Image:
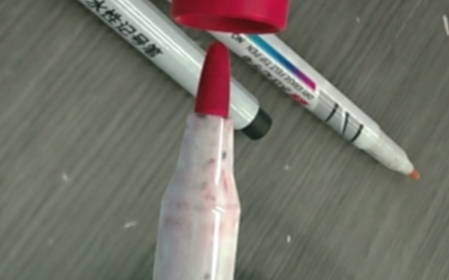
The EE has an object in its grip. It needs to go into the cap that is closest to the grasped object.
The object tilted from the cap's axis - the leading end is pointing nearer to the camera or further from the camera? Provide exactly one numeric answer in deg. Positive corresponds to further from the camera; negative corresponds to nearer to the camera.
0.1
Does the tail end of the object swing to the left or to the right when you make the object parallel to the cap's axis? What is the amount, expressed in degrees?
1.2 deg right
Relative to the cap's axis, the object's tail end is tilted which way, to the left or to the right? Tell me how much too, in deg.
1.2 deg left
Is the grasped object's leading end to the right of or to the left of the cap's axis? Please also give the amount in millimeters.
1 mm left
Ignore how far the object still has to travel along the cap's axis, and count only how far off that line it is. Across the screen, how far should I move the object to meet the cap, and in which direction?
1 mm to the right
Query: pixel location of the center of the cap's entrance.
(227, 25)
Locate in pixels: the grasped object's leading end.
(219, 42)
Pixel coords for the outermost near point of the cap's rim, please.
(229, 17)
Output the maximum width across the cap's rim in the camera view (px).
97
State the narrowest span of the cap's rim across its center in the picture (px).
15
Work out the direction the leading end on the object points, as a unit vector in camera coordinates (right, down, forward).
[0.12, -0.98, -0.17]
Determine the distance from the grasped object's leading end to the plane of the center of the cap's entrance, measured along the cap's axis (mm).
1
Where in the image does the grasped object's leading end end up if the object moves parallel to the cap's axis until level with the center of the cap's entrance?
(220, 27)
